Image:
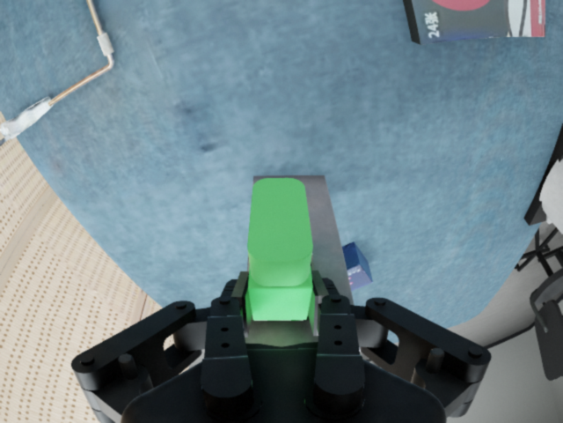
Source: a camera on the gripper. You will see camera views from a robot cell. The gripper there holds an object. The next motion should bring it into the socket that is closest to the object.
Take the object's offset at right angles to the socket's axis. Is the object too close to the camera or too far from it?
Too close
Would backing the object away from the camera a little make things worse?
No
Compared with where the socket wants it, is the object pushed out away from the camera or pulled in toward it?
Pulled in
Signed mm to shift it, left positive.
-7.8 mm
